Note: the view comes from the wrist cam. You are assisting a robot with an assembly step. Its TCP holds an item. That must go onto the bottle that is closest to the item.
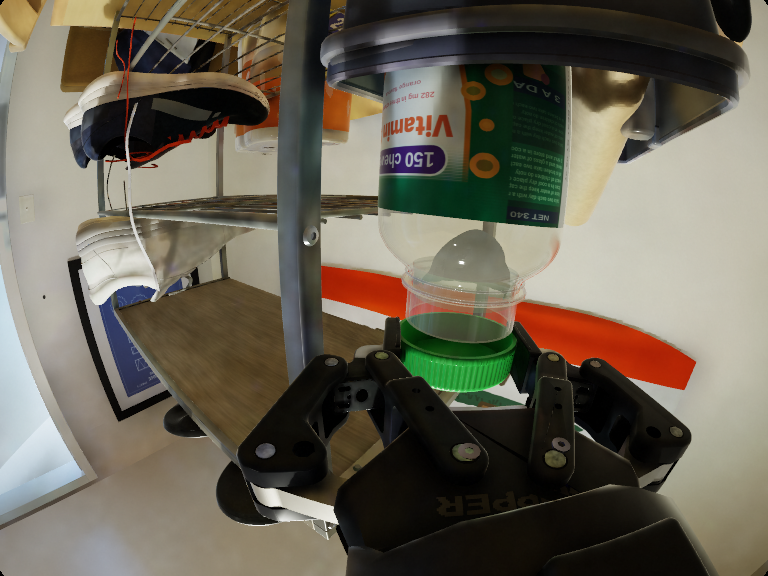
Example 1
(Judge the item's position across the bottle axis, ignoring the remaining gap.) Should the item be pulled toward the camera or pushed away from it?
pulled

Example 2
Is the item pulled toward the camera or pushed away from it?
pushed

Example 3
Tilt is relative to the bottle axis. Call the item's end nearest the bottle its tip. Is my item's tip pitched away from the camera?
Yes.

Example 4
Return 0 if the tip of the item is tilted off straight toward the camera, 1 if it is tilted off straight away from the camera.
1

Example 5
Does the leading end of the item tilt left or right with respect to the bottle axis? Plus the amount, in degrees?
1 degree left
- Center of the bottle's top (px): (459, 319)
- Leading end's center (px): (456, 331)
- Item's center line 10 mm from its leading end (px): (454, 350)
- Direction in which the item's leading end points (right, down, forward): [0.03, -0.97, -0.25]
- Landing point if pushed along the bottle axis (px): (458, 316)
